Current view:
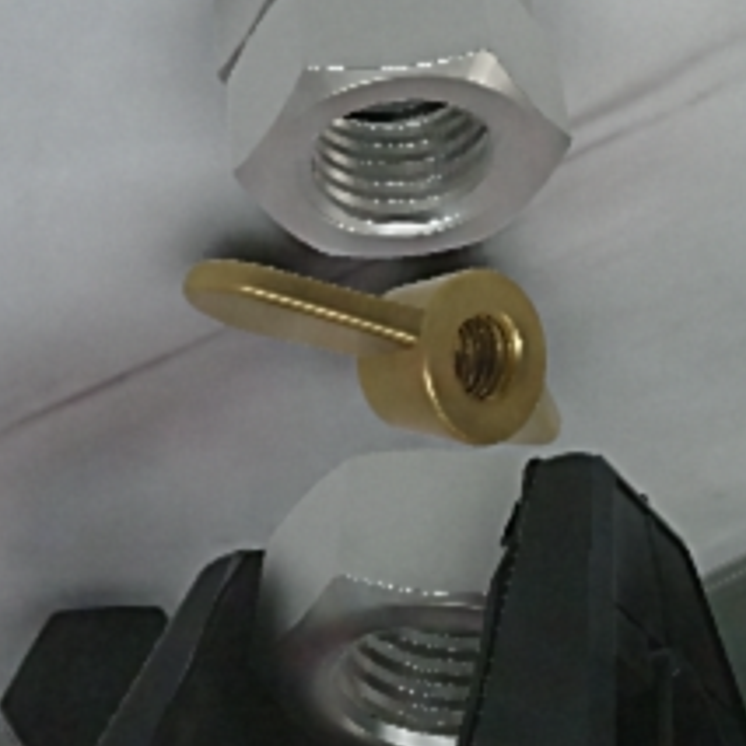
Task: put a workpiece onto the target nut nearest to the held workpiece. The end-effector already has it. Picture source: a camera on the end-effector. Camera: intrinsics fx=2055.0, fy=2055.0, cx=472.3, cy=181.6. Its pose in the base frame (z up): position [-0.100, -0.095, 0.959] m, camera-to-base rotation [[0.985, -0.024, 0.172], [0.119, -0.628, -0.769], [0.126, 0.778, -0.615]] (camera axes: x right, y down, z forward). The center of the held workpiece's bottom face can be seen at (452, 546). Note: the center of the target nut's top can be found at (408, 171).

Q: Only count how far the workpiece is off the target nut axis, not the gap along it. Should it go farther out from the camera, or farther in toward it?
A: Farther in toward the camera, 6.3 mm.
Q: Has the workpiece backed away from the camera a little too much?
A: Yes
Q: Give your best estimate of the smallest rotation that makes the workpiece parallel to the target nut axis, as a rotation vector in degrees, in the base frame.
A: [5, 12, 0]
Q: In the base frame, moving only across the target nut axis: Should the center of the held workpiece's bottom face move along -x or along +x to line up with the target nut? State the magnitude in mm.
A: 0.7 mm -x
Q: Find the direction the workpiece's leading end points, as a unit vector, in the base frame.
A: [0.20, -0.09, -0.98]
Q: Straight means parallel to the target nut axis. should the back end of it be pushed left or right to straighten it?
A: right
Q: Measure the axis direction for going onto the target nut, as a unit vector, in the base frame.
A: [0.00, 0.00, -1.00]
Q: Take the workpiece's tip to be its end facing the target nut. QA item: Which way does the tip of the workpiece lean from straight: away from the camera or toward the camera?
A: The tip leans 7° away from the camera.
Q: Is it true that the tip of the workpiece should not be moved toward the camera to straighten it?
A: No
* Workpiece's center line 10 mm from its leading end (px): (442, 669)
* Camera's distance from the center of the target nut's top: 15.9 cm
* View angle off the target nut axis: 51°
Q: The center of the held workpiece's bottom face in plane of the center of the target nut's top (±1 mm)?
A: No
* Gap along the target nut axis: 29.3 mm
